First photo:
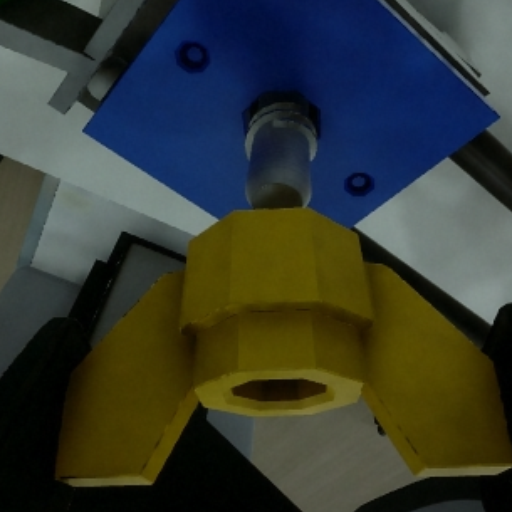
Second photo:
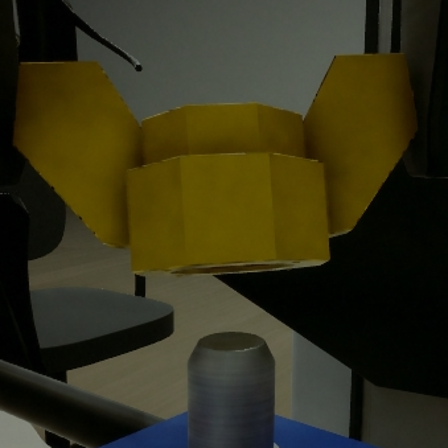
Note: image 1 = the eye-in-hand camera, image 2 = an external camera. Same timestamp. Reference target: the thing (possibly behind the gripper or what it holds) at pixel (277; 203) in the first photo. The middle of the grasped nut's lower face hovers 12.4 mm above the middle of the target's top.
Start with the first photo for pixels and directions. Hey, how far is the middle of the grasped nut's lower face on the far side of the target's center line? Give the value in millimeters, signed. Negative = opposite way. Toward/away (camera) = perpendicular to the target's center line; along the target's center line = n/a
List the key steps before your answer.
The first photo: leading end at (274, 252), target at (277, 203)
The second photo: leading end at (233, 270), target at (231, 340)
Let g be the gap along the axis, d the offset away from the first photo's camera, and s the offset to the right in the first photo
s ≈ 0.0 mm
In the first photo it looks 10.3 mm out along the axis: 0.66 g + 0.75 d = 10.3
In the second photo it looks 12.7 mm out along the axis: 0.96 g + 0.29 d + 0.02 s = 12.7
Solving: g = 12.4 mm, d = 2.8 mm
=> 2.8
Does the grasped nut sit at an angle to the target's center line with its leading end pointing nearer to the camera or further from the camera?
nearer
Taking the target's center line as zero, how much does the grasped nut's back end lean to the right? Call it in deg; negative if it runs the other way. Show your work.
Leading end at (274, 252)
30 mm back along its center line: (280, 416)
If it were straight, that would be at (264, 398)
The difference has a component of 16.9 px to the right
At about 6.22 px/mm, that's 16.9 / 6.22 = 2.7 mm
Its back end leans asin(2.7 / 30) = 5° that way, so its leading end points to the left
=> 5
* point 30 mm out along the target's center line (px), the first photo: (269, 316)
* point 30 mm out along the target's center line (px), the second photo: (232, 174)
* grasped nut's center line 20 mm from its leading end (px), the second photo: (226, 162)
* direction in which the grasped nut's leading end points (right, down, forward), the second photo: [0.07, 1.00, -0.04]
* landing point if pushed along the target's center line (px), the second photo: (233, 336)
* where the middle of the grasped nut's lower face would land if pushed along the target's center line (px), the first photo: (276, 212)
